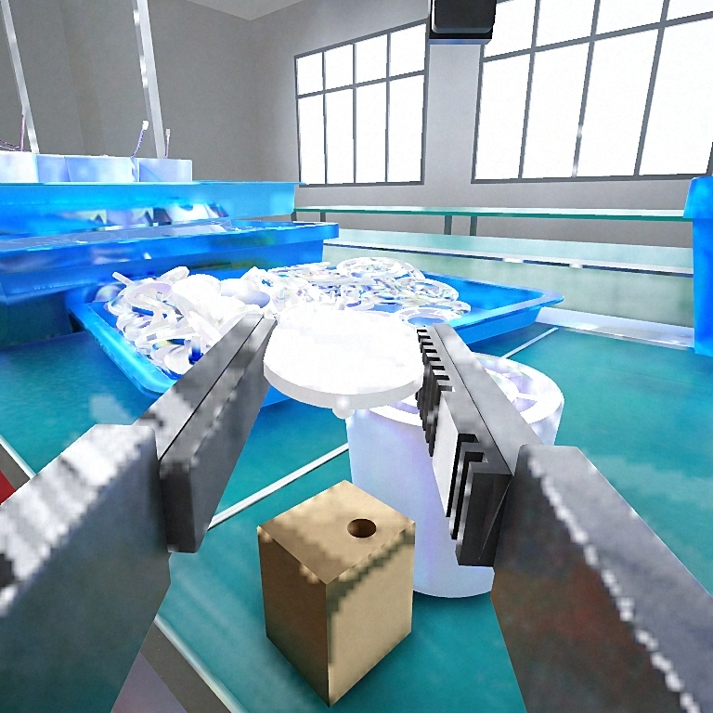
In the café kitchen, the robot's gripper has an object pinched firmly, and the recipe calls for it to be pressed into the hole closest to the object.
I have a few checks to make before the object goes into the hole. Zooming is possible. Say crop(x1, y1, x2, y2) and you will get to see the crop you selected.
crop(160, 250, 480, 570)
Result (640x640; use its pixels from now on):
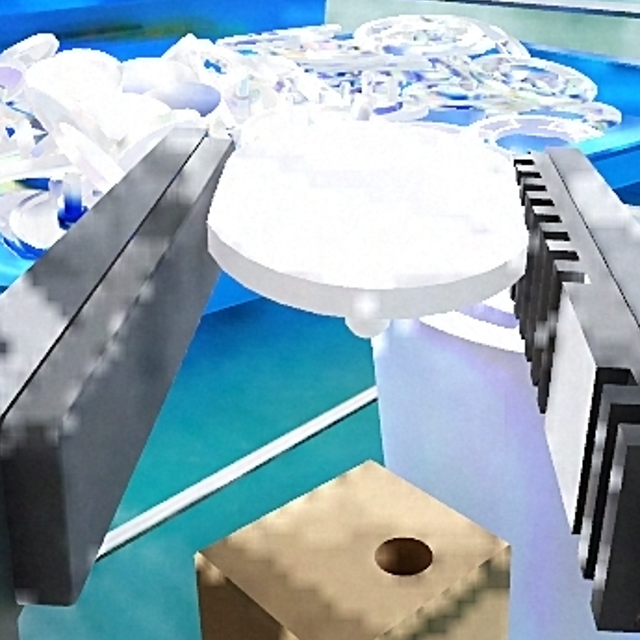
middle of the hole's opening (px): (403, 556)
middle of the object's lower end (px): (367, 328)
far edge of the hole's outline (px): (403, 537)
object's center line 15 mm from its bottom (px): (373, 202)
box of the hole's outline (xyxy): [374, 537, 432, 575]
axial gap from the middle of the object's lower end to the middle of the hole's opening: 27.2 mm
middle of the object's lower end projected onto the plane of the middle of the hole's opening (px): (370, 546)
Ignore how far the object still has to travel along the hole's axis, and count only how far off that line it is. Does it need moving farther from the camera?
No.
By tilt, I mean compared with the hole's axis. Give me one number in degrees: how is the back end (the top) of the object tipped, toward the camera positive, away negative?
+11°
